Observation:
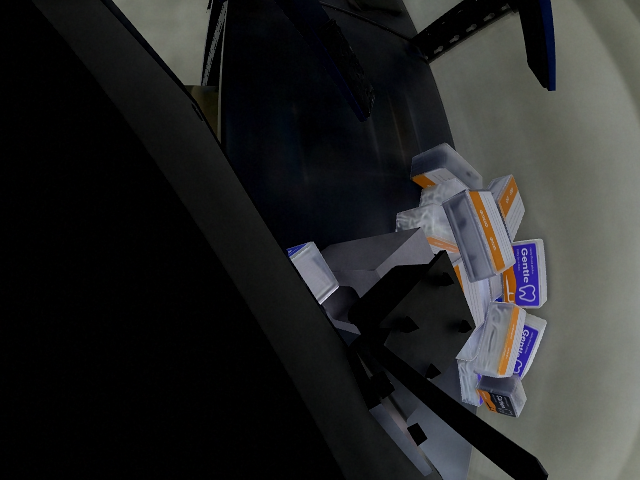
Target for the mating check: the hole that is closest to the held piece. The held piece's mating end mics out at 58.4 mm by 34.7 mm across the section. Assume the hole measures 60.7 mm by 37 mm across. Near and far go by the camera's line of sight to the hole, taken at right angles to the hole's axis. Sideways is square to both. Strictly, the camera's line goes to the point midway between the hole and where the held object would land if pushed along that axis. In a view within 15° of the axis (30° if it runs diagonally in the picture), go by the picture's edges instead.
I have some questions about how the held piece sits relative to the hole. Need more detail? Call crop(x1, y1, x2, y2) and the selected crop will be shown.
crop(210, 150, 460, 400)
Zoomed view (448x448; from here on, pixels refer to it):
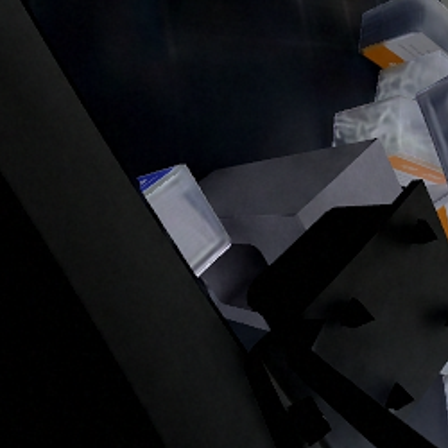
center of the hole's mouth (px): [235, 278]
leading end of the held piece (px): [173, 207]
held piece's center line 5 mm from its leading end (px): [164, 214]
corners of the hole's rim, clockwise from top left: [180, 240], [257, 244], [303, 323], [220, 303]
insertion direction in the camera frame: [0.73, -0.51, 0.46]
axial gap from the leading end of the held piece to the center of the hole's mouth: 4.8 mm
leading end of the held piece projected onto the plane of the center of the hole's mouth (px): [182, 200]
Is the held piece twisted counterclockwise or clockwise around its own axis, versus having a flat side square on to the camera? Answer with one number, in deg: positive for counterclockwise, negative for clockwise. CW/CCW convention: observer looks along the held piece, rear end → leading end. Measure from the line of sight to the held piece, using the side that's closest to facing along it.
-14
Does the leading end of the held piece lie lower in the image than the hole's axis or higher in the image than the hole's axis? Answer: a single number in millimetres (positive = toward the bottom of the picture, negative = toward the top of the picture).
-37.8
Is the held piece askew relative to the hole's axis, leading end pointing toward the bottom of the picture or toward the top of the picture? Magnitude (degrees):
up, 3°
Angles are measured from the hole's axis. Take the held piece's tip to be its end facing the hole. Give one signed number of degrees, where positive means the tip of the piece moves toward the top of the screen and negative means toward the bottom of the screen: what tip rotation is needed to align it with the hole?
-3
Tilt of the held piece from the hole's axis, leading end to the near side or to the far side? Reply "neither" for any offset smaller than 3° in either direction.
far side
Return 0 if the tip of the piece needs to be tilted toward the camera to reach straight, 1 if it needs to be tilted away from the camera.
0
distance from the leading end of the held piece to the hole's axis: 38.7 mm
